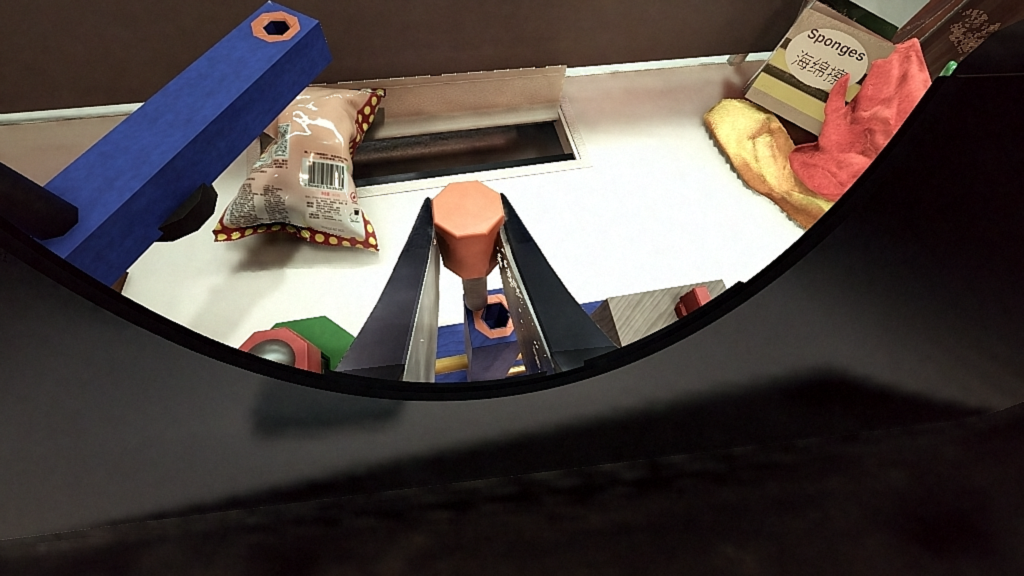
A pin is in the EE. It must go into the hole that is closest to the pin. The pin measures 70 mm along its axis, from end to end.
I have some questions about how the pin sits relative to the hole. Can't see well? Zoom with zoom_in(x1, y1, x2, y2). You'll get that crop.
zoom_in(400, 240, 530, 370)
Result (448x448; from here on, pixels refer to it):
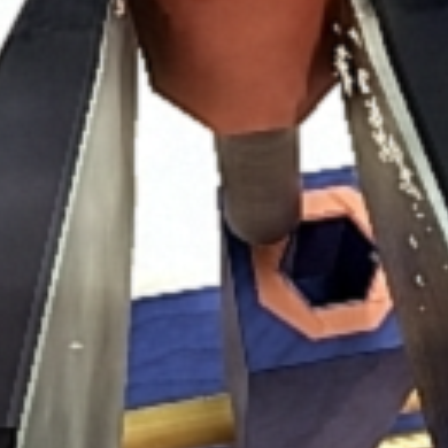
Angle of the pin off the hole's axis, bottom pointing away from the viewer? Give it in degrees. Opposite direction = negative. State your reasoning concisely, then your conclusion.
Bottom at (265, 224)
50 mm back along its center line: (244, 15)
If it were straight, that would be at (276, 49)
The difference has a component of 29.8 px away from the viewer
At about 9.29 px/mm, that's 29.8 / 9.29 = 3.2 mm
Its upper end leans asin(3.2 / 50) = 4° that way, so its bottom points toward the viewer
So: -4
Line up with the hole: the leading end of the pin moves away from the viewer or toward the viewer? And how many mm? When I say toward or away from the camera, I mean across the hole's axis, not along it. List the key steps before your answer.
Bottom at (265, 224), hole at (330, 260)
Gap along the axis ≈ 0.7 mm
Pushed straight in, it lands at (265, 226)
Its miss has a component of 24.6 px away from the viewer
Scale that way ≈ 7.22 px/mm
Offset = 24.6 / 7.22 = 3.4 mm
So: 3.4 mm toward
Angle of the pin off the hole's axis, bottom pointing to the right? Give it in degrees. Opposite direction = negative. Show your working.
Bottom at (265, 224)
50 mm back along its center line: (244, 15)
If it were straight, that would be at (276, 49)
The difference has a component of 37.3 px to the left
At about 10.52 px/mm, that's 37.3 / 10.52 = 3.5 mm
Its upper end leans asin(3.5 / 50) = 4° that way, so its bottom points to the right
So: +4
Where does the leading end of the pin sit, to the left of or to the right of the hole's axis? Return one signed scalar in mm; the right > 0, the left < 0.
-9.1
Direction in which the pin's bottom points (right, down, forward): [-0.05, 0.44, 0.90]
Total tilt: 5°
